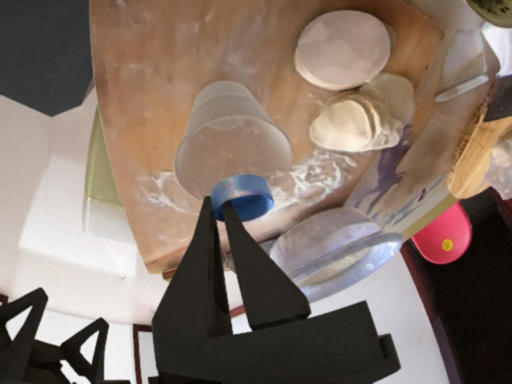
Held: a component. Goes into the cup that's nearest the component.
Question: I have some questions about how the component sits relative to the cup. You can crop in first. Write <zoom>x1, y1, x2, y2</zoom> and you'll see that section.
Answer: <zoom>120, 80, 310, 270</zoom>
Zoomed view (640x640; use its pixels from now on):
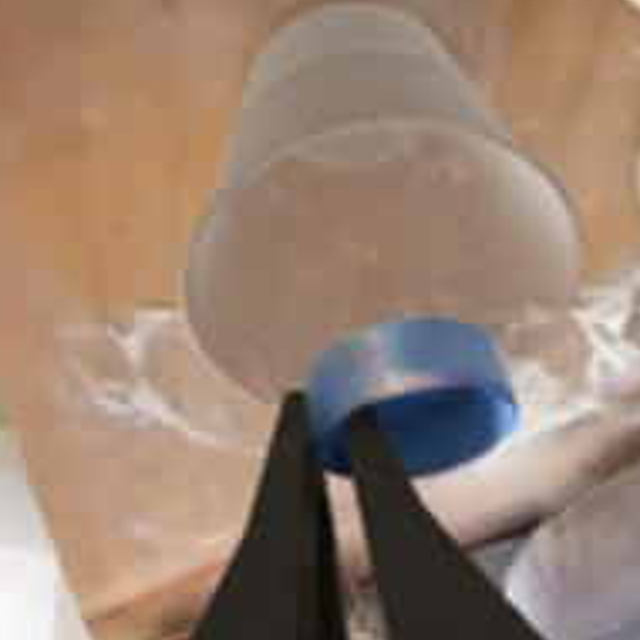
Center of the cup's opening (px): [387, 297]
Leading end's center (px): [403, 371]
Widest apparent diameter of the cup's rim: 400 px
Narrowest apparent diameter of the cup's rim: 290 px
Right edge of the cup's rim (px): [581, 262]
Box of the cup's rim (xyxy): [184, 126, 581, 420]
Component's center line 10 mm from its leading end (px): [414, 425]
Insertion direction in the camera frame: [-0.19, -0.76, 0.62]
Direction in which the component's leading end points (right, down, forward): [-0.20, -0.86, 0.47]
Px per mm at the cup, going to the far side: 3.9
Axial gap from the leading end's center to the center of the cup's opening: 18 mm
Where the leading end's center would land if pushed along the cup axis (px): [389, 296]
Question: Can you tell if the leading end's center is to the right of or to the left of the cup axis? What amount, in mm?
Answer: 0 mm
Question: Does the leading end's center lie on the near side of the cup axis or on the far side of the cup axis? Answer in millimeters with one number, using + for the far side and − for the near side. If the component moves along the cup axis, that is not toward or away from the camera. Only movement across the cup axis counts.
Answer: 0
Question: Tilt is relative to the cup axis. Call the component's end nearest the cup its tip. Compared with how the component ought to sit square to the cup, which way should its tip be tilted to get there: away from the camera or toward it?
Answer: Away from the camera
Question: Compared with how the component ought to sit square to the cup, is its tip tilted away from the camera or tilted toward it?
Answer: Toward it
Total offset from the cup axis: 0 mm
